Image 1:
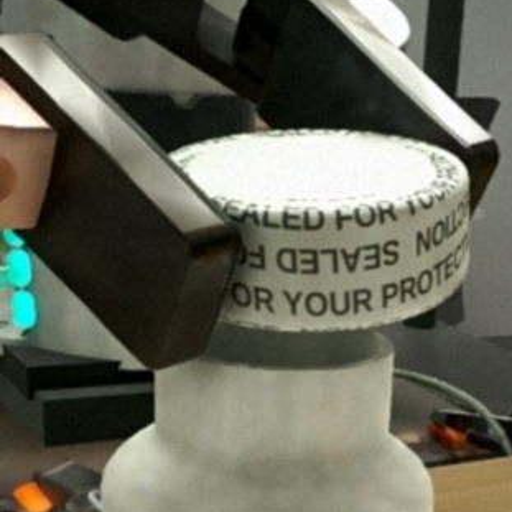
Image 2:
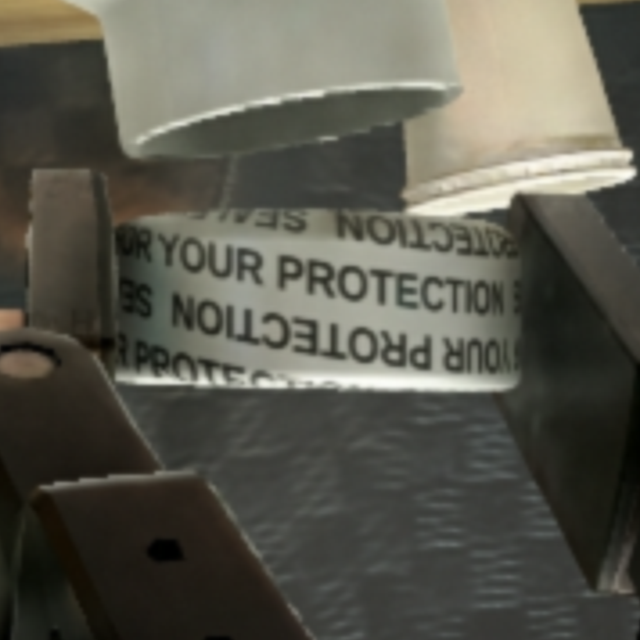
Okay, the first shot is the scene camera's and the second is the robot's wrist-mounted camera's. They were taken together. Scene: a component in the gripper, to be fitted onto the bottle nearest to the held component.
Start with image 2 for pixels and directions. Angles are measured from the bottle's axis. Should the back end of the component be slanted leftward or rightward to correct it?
It should be slanted rightward.
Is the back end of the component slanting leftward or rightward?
It slants leftward.
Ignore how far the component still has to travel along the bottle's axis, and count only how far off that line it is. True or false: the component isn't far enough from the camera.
False
